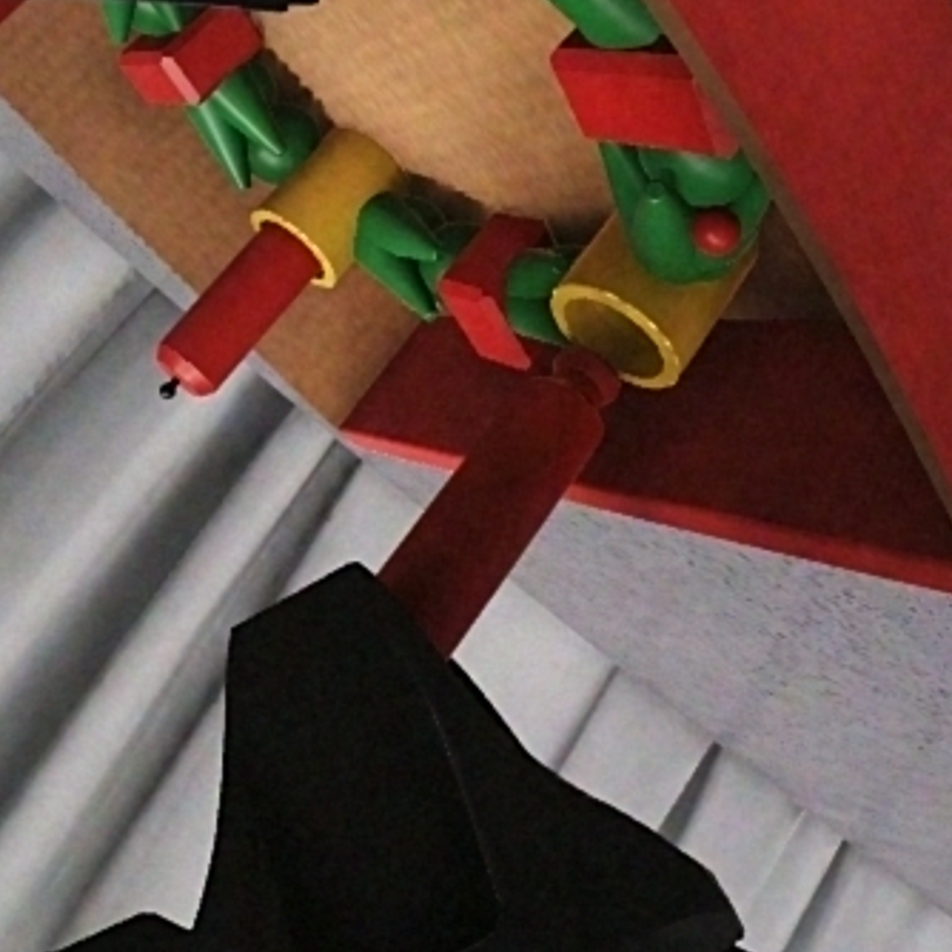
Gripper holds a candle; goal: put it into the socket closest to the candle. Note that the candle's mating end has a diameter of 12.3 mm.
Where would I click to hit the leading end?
(591, 369)

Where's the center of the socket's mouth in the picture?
(613, 339)

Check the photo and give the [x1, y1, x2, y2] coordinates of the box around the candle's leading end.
[561, 342, 623, 394]

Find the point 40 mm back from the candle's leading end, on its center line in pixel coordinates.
(458, 553)

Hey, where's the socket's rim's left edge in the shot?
(564, 304)

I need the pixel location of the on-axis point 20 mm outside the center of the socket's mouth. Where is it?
(542, 436)

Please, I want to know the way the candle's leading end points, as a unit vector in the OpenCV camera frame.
[0.55, -0.71, 0.43]

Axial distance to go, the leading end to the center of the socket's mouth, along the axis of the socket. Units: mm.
1.2 mm

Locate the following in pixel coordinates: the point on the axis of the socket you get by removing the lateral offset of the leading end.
(609, 344)

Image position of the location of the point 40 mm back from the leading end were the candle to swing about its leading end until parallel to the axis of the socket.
(453, 560)

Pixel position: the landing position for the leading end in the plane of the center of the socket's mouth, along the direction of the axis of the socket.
(595, 363)

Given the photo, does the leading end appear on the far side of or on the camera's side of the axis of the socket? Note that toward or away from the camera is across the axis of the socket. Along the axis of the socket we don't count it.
Far side

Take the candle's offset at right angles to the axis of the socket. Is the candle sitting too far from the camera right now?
Yes

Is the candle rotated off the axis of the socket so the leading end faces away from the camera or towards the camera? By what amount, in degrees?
Away, 8°

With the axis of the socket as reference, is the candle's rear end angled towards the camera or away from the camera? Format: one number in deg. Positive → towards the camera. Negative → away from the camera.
+8

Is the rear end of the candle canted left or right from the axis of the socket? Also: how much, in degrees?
0°
